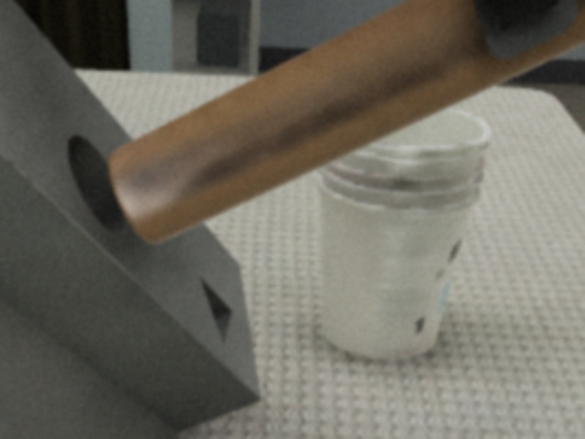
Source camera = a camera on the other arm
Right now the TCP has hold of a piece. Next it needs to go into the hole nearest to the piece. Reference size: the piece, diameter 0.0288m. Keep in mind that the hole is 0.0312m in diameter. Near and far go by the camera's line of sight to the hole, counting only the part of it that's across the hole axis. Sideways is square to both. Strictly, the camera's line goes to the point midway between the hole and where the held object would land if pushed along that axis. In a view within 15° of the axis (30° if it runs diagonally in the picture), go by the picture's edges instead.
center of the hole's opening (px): [98, 185]
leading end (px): [133, 199]
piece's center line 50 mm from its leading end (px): [280, 127]
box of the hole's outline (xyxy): [67, 135, 126, 234]
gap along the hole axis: 12.3 mm
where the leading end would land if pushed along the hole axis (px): [99, 216]
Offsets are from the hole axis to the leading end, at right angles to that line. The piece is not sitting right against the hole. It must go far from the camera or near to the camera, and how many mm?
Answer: Far from the camera, by 10.3 mm.
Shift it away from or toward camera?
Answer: Away
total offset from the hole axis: 13.0 mm
